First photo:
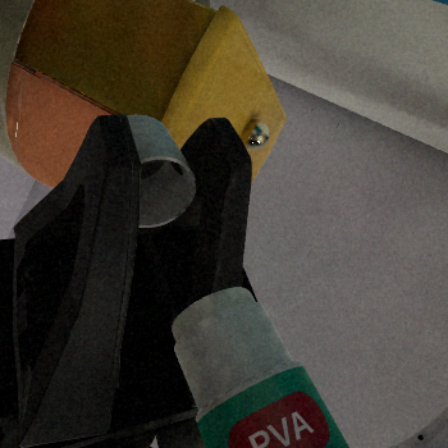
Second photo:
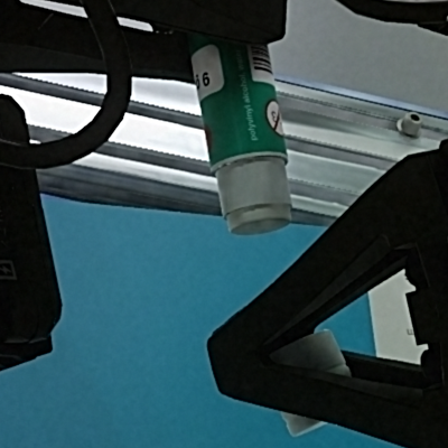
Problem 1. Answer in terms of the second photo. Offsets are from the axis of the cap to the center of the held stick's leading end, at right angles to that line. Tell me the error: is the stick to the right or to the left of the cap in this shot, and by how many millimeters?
To the right, 5.1 millimeters
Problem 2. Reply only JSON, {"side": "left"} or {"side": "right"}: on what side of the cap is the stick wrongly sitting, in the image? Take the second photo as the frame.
{"side": "right"}
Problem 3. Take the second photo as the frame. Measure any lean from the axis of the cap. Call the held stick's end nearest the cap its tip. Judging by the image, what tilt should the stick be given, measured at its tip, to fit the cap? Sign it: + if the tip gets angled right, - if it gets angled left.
15.1°
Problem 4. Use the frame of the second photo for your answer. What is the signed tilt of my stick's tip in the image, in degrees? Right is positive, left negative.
-15.1°
